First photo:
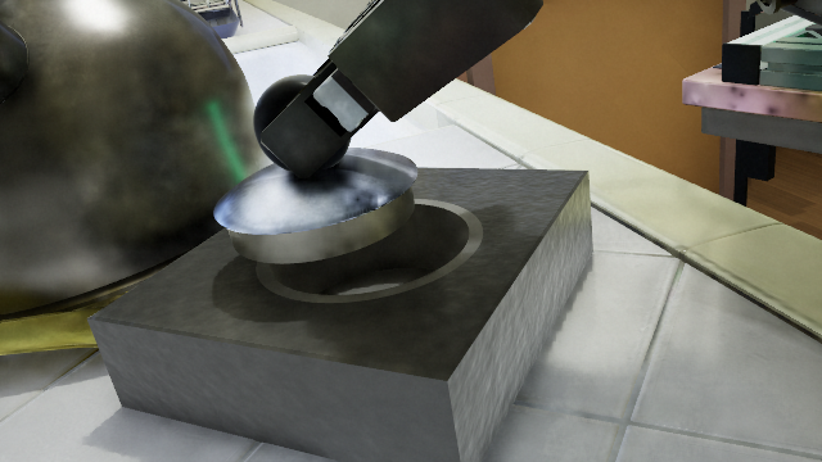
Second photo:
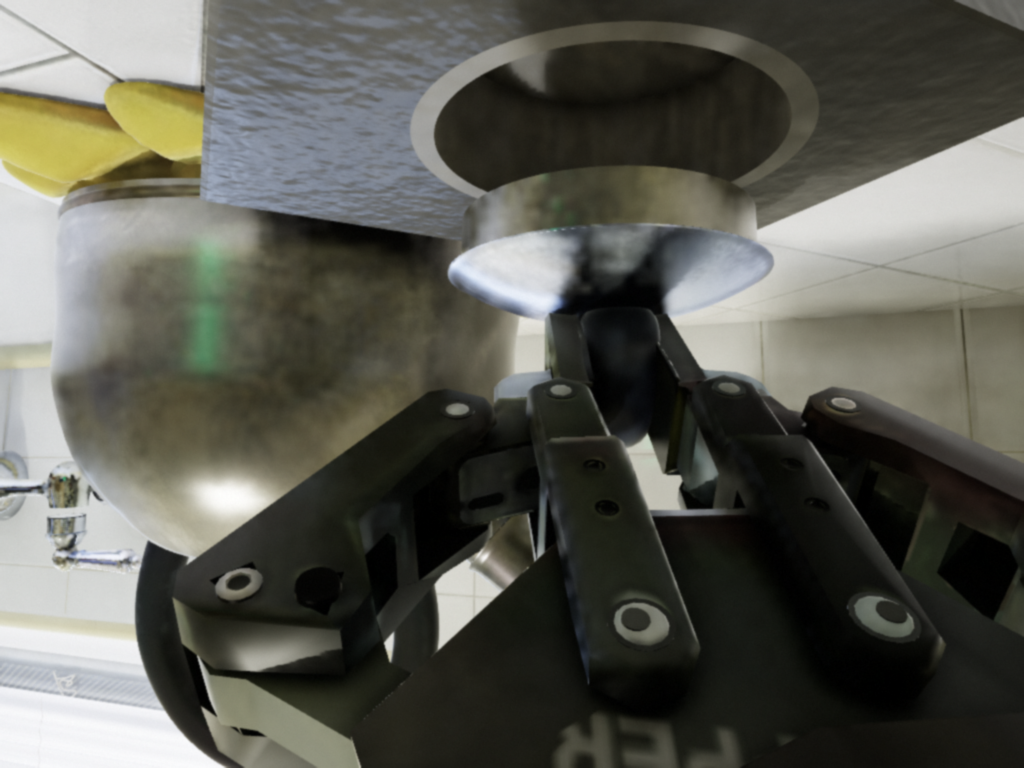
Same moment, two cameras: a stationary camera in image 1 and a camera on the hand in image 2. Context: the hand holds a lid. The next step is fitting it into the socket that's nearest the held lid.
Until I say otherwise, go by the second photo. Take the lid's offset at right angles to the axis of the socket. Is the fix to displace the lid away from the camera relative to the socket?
No
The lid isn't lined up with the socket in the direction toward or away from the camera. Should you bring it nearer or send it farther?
Nearer
